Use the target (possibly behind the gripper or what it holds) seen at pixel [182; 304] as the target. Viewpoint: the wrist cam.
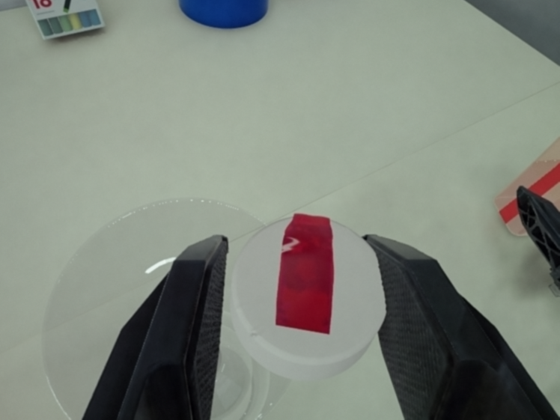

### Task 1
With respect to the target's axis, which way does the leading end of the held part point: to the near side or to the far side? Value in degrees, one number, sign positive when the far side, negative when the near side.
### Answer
-1
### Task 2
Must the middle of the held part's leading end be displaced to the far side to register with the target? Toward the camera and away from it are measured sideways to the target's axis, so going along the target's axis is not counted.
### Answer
no
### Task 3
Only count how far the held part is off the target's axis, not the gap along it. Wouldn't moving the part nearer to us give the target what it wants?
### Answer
Yes
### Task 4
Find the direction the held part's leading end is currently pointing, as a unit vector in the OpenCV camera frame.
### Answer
[-0.03, 0.56, 0.83]
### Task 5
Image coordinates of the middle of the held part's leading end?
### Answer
(304, 300)
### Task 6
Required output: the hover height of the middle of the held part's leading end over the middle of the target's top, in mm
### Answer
2 mm
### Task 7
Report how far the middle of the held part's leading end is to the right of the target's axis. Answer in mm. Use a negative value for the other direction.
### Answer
33
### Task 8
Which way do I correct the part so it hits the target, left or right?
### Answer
left
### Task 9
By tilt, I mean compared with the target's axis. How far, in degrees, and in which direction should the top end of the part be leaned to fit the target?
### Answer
4° to the right
